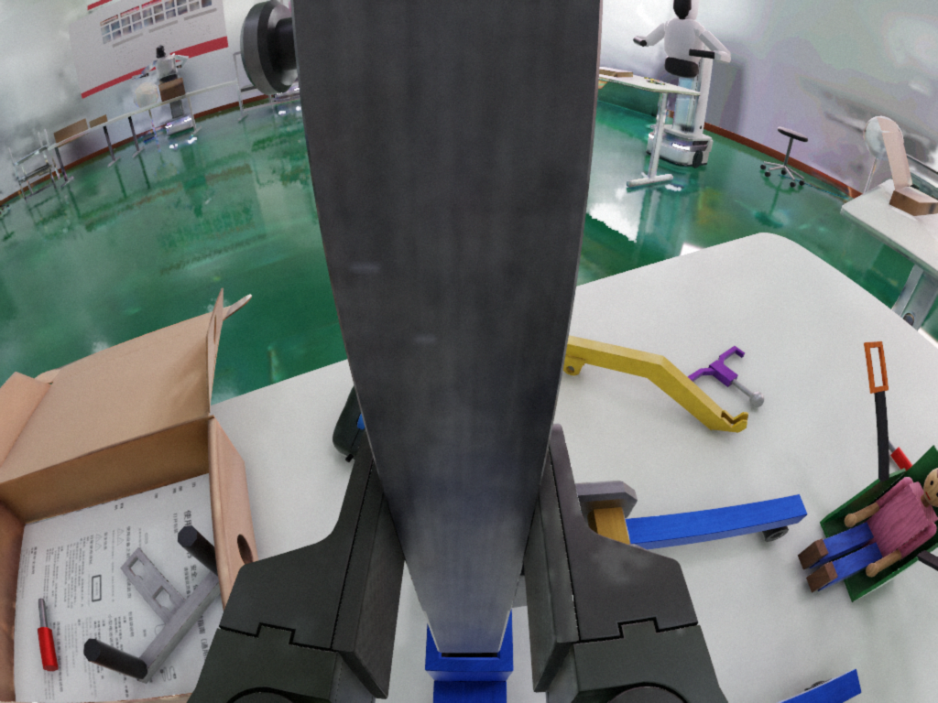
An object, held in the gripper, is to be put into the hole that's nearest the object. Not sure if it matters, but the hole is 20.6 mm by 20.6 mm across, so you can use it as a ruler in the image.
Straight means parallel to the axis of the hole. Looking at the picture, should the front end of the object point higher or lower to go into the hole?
higher
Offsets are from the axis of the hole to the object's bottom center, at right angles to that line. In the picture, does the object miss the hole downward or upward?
It misses downward in the picture.
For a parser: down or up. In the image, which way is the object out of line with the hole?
down
